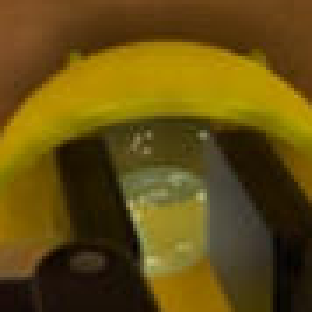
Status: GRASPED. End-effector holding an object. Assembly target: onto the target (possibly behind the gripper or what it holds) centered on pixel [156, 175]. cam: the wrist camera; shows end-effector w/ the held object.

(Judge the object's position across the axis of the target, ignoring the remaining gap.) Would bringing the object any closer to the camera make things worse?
No
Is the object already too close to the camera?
No
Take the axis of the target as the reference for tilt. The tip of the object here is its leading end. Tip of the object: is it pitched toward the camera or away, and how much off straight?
Toward, 5°
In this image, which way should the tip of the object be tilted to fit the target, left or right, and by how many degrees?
Right, 7 degrees
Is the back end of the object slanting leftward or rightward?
It slants rightward.
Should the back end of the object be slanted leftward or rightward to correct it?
It should be slanted leftward.
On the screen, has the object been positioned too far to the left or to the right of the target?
It has been positioned too far to the left.
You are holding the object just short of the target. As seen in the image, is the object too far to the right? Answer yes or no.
No
